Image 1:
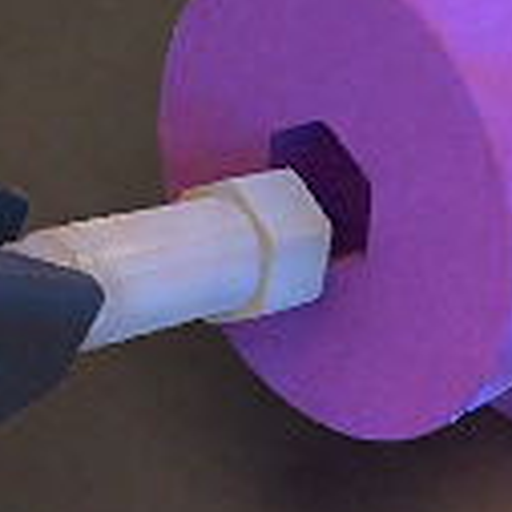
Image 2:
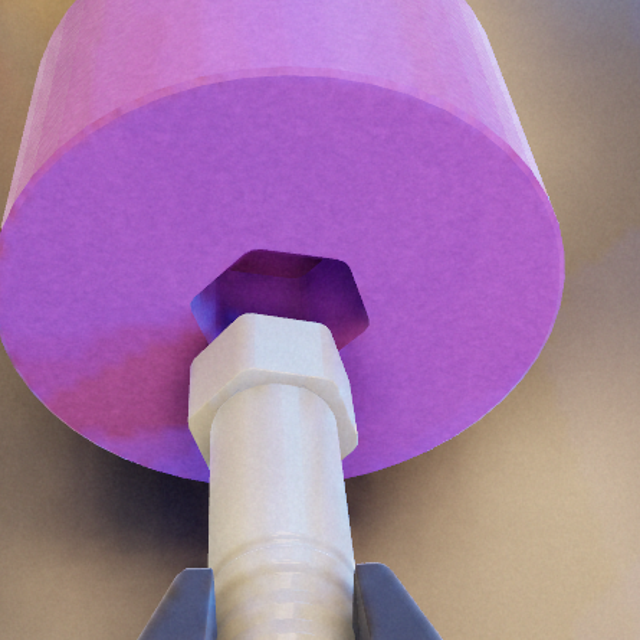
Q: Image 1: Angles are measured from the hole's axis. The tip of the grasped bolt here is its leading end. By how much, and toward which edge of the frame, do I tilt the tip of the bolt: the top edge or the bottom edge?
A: 5° toward the top edge

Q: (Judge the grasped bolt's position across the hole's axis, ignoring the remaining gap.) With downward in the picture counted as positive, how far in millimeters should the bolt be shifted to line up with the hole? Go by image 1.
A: -3.6 mm

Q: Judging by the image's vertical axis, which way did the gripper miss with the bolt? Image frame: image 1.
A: Down

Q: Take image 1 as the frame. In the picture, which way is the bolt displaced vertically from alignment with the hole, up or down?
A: Down

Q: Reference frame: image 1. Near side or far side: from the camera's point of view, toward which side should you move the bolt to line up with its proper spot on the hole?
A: Near side

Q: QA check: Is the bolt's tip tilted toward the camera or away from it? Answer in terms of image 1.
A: The tip is tilted 7° away from the camera.

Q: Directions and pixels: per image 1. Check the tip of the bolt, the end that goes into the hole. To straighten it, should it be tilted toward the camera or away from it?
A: Toward the camera
